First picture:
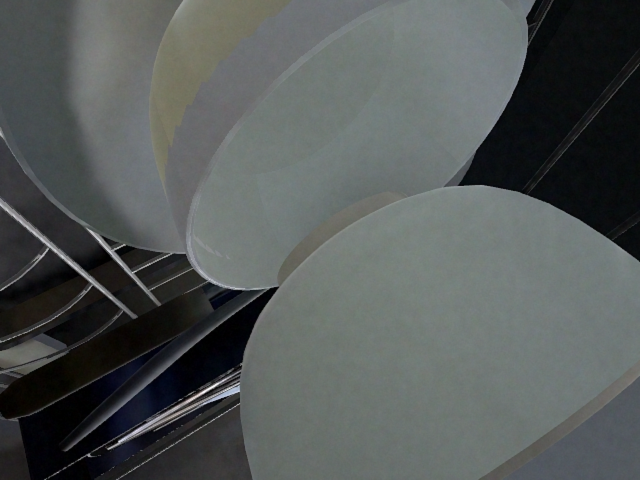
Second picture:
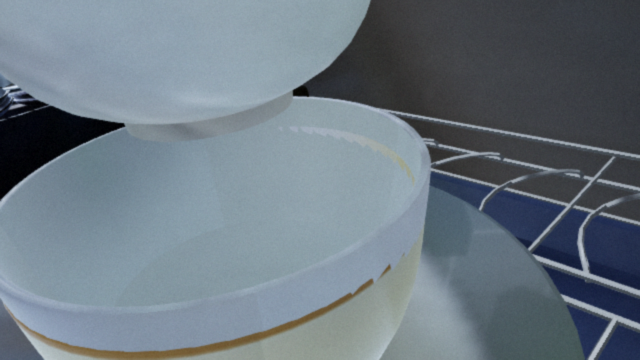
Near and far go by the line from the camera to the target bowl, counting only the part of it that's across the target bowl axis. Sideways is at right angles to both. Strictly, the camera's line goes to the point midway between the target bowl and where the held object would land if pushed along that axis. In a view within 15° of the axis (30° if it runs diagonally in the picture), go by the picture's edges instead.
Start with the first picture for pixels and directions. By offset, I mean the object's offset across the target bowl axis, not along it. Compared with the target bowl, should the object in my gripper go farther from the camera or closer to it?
It should go closer to the camera.
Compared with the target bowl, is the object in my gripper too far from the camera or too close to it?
It's too far from the camera.
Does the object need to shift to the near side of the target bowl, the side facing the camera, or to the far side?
near
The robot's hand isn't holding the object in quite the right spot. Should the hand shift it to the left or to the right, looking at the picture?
It should shift it to the right.
